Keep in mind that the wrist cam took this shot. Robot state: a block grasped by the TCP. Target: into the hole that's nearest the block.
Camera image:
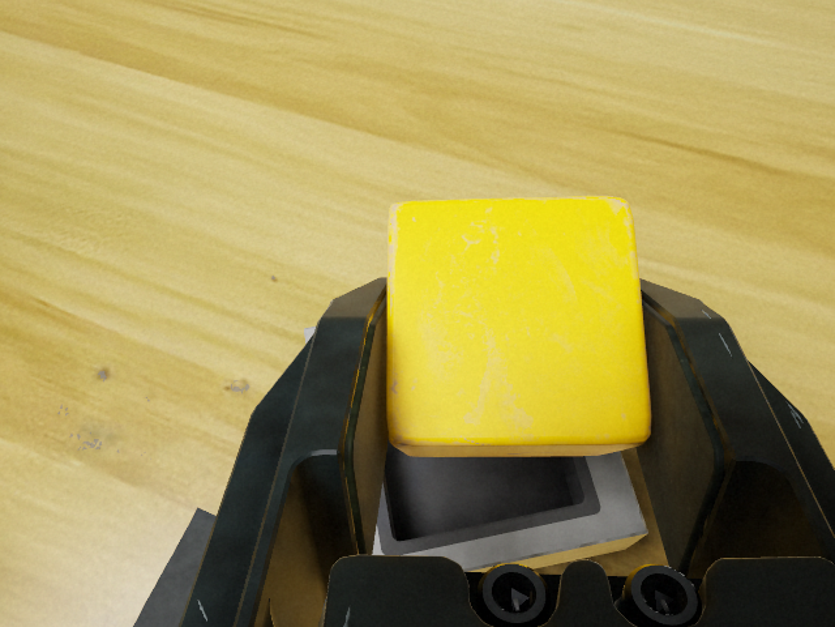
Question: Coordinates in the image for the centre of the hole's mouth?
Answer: (468, 428)

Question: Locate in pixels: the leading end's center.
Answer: (499, 361)

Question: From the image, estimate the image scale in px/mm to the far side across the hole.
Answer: 4.0

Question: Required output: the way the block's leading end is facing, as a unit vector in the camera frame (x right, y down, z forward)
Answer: [0.06, 0.25, 0.97]

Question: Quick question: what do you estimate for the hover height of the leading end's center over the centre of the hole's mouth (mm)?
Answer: 23.9

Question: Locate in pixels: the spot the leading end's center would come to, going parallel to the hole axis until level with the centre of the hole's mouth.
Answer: (494, 399)

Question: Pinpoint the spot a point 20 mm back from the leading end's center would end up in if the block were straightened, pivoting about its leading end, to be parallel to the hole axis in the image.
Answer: (504, 318)

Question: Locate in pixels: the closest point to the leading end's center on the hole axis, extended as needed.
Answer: (469, 393)

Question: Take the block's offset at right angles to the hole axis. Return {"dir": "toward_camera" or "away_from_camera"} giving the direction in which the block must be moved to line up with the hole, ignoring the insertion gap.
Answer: {"dir": "toward_camera"}

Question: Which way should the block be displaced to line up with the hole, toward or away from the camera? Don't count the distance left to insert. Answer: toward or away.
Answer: toward

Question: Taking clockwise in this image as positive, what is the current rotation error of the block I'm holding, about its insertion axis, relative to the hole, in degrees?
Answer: +11.3°

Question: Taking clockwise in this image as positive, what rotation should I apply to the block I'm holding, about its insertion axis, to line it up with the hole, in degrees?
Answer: -11.3°

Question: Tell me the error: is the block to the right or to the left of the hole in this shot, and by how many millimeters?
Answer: To the right, 5.8 millimeters

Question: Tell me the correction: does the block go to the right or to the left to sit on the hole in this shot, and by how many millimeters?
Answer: To the left, 5.8 millimeters

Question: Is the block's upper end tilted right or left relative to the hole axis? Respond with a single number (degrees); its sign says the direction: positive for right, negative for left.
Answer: 1.4

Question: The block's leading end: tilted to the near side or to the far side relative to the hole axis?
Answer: far side

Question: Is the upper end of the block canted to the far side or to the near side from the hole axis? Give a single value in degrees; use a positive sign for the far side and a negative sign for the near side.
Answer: -12.9

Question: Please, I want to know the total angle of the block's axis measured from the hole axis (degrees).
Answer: 13.0
